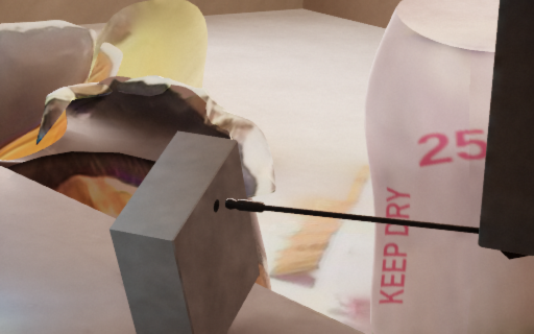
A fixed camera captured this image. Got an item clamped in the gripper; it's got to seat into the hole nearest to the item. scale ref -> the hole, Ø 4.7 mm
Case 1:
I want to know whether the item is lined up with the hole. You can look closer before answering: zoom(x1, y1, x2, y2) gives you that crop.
zoom(200, 140, 330, 270)
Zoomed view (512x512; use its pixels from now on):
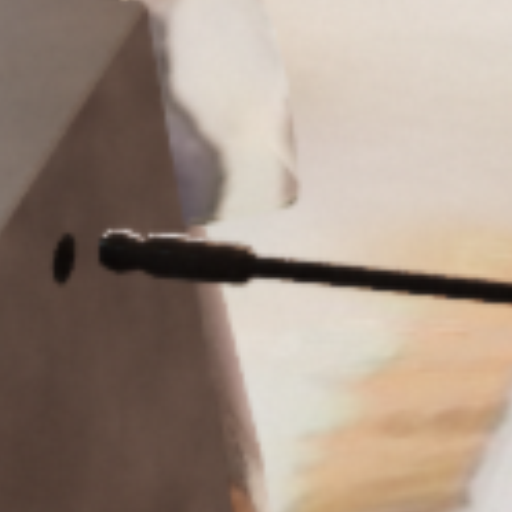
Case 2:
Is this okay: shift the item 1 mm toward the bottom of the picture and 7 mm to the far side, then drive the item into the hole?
No. Tilt the item's back end 3.5° toward the bottom of the picture, pivoting on its leading end. Then make that move, and push it straight in.
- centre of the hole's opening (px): (64, 259)
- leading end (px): (101, 249)
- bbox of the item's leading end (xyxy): [92, 228, 109, 271]
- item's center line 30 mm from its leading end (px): (428, 284)
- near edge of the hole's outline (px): (53, 257)
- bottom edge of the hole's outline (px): (59, 285)
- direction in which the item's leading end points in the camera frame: [-0.93, -0.09, 0.36]
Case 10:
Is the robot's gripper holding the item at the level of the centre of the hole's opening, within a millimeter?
no
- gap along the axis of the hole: 6 mm
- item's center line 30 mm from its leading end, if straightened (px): (425, 305)
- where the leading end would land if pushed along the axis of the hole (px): (35, 238)
